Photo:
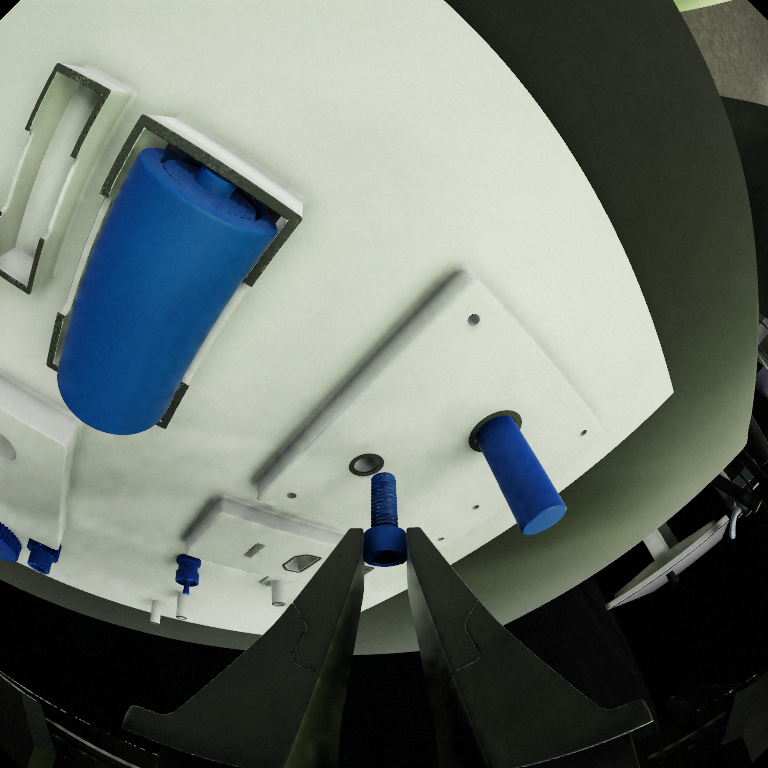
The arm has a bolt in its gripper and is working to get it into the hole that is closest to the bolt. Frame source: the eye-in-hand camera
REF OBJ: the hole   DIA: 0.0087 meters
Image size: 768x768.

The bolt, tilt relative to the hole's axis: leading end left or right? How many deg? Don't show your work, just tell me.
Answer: 10° right
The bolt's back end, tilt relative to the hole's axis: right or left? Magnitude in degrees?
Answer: 10° left
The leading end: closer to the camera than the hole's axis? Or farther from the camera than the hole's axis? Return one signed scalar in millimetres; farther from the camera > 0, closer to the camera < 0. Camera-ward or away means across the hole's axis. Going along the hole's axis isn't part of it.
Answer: -5
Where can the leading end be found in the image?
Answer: (383, 479)
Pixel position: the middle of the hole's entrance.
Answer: (366, 465)
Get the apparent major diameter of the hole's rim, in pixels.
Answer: 25
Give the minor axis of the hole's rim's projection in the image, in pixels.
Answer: 15
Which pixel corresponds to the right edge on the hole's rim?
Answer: (378, 462)
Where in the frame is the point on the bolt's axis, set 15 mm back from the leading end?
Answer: (384, 519)
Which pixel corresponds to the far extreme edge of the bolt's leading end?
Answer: (384, 486)
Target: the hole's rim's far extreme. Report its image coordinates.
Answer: (368, 472)
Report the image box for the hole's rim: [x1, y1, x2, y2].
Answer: [354, 457, 378, 473]
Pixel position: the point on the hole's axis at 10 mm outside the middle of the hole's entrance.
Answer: (371, 487)
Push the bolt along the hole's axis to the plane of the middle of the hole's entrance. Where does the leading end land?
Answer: (377, 453)
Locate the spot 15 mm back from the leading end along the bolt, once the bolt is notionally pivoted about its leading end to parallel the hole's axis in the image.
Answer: (393, 518)
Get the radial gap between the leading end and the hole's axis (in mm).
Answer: 7
